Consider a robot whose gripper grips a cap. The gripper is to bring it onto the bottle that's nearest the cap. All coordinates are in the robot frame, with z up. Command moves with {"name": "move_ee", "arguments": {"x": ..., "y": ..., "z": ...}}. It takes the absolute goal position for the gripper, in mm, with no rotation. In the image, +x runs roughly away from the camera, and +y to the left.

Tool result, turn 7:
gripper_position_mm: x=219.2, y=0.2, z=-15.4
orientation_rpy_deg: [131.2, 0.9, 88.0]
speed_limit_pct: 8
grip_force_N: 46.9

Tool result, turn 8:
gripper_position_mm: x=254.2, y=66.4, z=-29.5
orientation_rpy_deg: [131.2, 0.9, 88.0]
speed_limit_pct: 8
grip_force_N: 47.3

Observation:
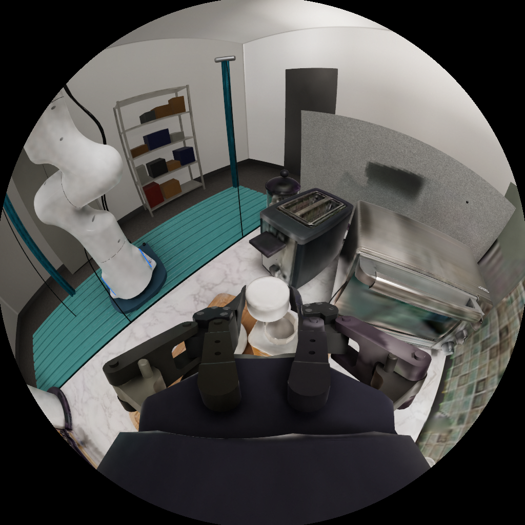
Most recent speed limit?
8%
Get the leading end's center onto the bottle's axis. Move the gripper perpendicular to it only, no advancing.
{"name": "move_ee", "arguments": {"x": 241.1, "y": 53.2, "z": -29.5}}
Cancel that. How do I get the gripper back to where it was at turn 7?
{"name": "move_ee", "arguments": {"x": 219.2, "y": 0.2, "z": -15.4}}
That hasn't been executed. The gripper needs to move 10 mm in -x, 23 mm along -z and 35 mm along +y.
{"name": "move_ee", "arguments": {"x": 244.2, "y": 101.4, "z": -52.5}}
